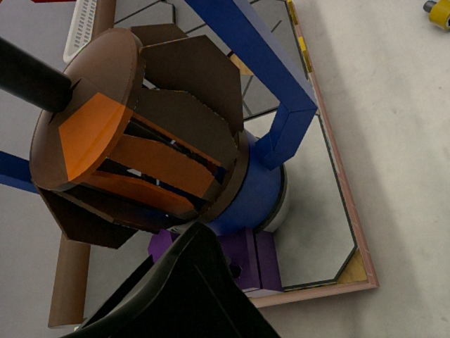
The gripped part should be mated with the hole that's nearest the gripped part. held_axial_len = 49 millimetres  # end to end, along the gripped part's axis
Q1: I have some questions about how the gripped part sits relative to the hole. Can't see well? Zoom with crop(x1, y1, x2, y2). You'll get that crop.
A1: crop(190, 220, 290, 320)
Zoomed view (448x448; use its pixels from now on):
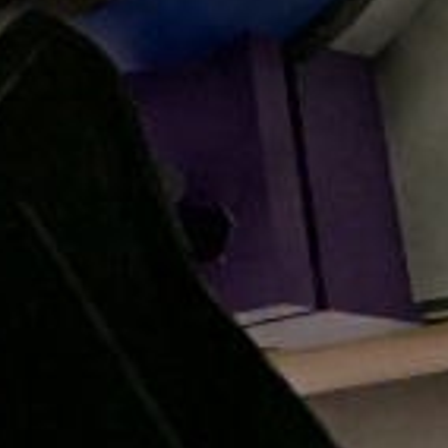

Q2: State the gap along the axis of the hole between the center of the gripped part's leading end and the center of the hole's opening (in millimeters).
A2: 2.7

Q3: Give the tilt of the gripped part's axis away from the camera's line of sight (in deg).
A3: 37

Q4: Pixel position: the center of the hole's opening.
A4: (198, 229)

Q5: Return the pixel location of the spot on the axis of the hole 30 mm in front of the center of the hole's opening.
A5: (29, 196)

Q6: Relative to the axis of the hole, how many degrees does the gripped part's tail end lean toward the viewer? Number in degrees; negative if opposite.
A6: 0

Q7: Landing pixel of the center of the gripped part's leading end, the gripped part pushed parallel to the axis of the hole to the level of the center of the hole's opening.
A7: (189, 190)

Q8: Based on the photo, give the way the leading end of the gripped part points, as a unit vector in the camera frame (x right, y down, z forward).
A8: [0.60, 0.33, 0.73]

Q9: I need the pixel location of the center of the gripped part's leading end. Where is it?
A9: (175, 187)

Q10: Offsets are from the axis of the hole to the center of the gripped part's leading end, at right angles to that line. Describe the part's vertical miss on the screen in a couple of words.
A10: Too far up

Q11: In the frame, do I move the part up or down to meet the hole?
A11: down

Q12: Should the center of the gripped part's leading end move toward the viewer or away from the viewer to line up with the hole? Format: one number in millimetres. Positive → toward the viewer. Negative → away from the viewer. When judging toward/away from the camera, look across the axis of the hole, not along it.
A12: +2.3
